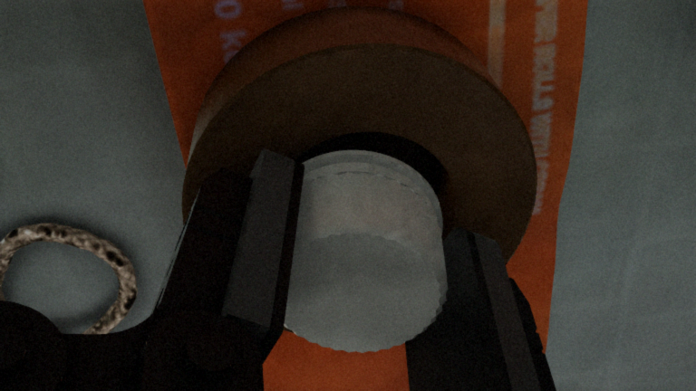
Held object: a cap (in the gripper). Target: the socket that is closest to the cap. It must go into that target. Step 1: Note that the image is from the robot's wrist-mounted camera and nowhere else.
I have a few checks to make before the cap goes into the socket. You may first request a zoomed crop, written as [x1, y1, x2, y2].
[110, 1, 500, 391]
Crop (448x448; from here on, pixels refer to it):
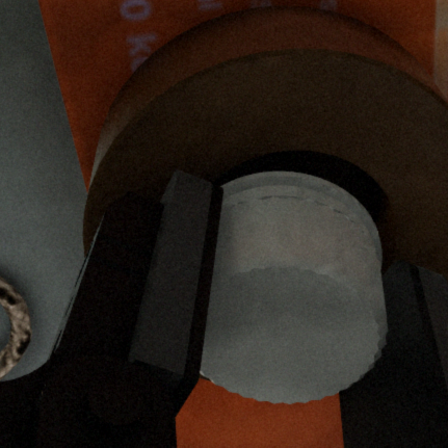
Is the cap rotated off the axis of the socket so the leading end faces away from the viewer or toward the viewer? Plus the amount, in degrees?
1 deg toward
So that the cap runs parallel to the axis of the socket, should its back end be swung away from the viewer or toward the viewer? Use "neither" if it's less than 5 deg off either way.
neither
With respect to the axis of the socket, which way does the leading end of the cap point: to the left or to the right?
right
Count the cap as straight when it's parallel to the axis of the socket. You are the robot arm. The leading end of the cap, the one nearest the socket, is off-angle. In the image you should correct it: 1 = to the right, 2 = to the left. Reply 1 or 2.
2
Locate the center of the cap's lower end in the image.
[281, 257]
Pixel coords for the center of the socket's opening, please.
[291, 246]
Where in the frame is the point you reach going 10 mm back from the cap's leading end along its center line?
[281, 300]
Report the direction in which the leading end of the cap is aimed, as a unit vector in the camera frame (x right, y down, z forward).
[0.00, -0.59, 0.81]
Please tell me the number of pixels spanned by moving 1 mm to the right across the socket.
6.3
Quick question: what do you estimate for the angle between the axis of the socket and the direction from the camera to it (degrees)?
36
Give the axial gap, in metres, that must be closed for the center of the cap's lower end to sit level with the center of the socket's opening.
0.002 m
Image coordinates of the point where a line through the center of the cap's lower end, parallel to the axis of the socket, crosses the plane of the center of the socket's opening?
[279, 249]
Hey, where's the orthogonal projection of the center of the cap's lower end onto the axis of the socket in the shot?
[293, 254]
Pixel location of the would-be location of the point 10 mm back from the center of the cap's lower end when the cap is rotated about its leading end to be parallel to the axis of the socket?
[289, 297]
